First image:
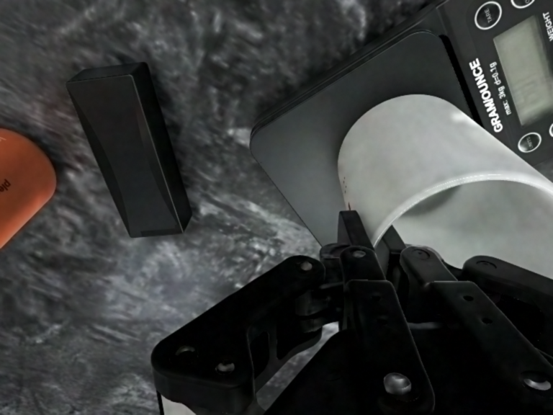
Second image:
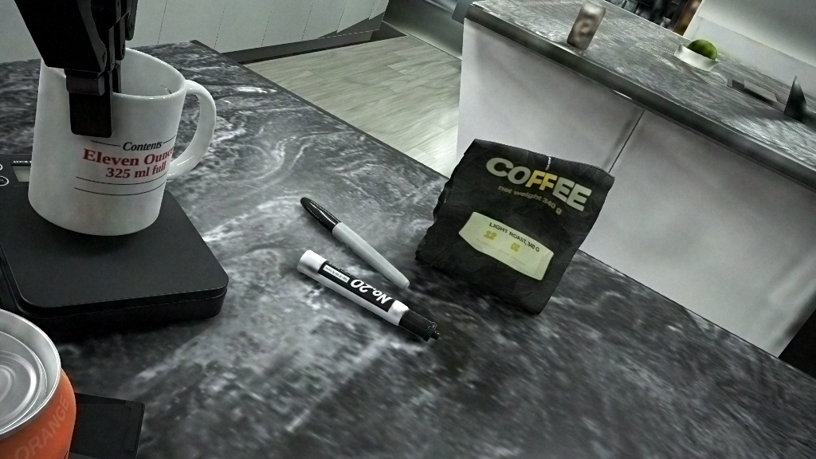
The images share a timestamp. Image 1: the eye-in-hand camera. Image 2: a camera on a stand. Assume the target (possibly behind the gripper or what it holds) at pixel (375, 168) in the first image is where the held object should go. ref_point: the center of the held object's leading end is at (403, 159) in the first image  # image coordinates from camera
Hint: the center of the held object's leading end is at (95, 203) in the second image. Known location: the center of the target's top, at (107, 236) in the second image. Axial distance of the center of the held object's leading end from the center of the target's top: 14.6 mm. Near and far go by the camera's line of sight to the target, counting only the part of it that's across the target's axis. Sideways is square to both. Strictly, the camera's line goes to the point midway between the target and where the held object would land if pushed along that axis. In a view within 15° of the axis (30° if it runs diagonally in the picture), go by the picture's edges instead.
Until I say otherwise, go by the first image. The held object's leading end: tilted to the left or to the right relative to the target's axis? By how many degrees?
left, 1°
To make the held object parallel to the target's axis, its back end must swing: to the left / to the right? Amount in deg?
left, 1°
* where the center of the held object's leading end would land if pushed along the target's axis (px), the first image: (398, 149)
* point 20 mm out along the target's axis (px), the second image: (112, 211)
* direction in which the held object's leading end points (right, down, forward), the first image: [0.02, -0.54, 0.84]
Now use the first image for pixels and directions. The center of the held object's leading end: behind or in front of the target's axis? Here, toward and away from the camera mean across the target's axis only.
in front
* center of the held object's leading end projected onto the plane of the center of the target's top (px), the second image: (92, 221)
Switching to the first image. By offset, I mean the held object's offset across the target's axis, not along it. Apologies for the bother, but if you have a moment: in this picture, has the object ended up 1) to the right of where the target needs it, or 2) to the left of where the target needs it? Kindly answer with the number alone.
1
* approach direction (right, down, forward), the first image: [0.04, -0.56, 0.83]
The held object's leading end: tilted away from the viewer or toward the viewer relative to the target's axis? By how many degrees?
away, 1°
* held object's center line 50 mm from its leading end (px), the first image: (430, 203)
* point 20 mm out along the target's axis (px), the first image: (381, 183)
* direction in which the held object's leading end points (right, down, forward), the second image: [-0.33, 0.83, 0.44]
